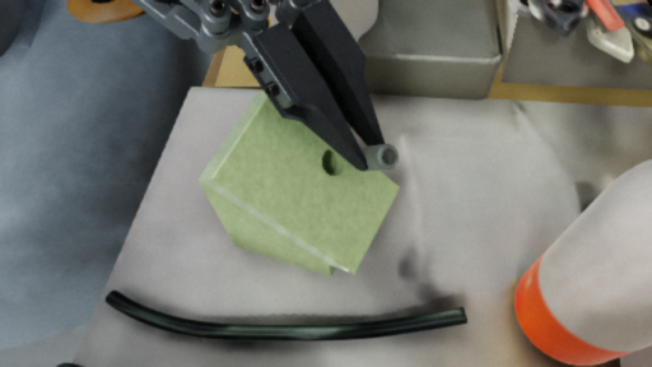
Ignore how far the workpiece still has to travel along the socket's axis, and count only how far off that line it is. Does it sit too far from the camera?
Yes.
